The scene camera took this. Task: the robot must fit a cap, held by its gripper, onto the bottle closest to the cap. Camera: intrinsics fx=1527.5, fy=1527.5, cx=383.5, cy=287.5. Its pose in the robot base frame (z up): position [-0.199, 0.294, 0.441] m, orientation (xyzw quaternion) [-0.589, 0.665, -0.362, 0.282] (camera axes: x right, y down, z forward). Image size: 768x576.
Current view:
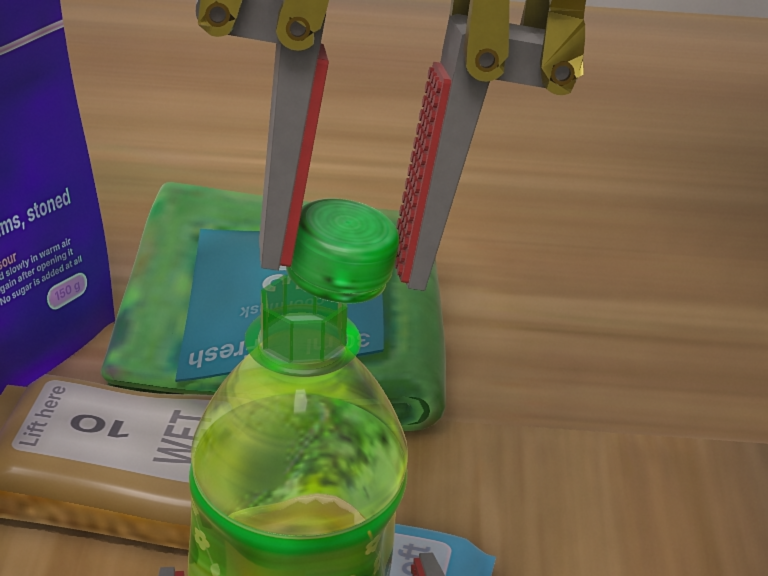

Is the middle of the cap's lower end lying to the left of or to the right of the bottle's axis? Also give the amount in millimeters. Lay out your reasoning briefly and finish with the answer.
Lower end at [335, 275], bottle at [304, 298]
Gap along the axis ≈ 3.0 mm
Pushed straight on, it lands at [335, 283]
Its miss has a component of 31.0 px right
Scale that way ≈ 3.64 px/mm
Offset = 31.0 / 3.64 = 8.5 mm
Answer: right, 8.5 mm
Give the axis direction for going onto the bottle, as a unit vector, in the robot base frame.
[0.00, 0.00, -1.00]
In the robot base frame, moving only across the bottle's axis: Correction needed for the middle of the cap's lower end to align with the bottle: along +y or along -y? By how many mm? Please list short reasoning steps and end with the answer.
Move right ≈ -8.5 mm, along [-0.13, -0.99, 0.00]
Move to the far side ≈ -7.4 mm, along [0.99, -0.13, 0.00]
y: -8.5 × -0.99 + -7.4 × -0.13 = 9.4 mm
Answer: +y, 9.4 mm
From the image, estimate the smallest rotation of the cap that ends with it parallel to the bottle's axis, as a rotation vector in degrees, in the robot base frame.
[-9, -1, 0]
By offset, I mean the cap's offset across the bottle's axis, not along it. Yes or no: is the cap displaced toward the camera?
No
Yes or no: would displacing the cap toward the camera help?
Yes
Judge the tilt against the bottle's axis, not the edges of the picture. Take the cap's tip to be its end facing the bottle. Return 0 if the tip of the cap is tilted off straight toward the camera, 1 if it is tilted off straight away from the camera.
0
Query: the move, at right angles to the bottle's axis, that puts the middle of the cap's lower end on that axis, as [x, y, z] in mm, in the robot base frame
[-6.2, 9.4, 0.0]
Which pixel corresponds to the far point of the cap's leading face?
[336, 248]
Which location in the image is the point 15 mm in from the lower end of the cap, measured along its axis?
[346, 229]
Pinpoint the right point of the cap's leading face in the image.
[385, 283]
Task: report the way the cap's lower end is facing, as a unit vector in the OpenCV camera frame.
[-0.20, 0.82, 0.53]
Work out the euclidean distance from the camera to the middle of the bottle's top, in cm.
41.7 cm
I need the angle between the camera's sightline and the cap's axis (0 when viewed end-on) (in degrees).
58 degrees
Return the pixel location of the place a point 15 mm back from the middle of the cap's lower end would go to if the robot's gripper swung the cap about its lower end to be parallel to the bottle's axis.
[337, 229]
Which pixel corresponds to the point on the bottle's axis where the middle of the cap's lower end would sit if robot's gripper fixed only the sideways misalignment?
[304, 289]
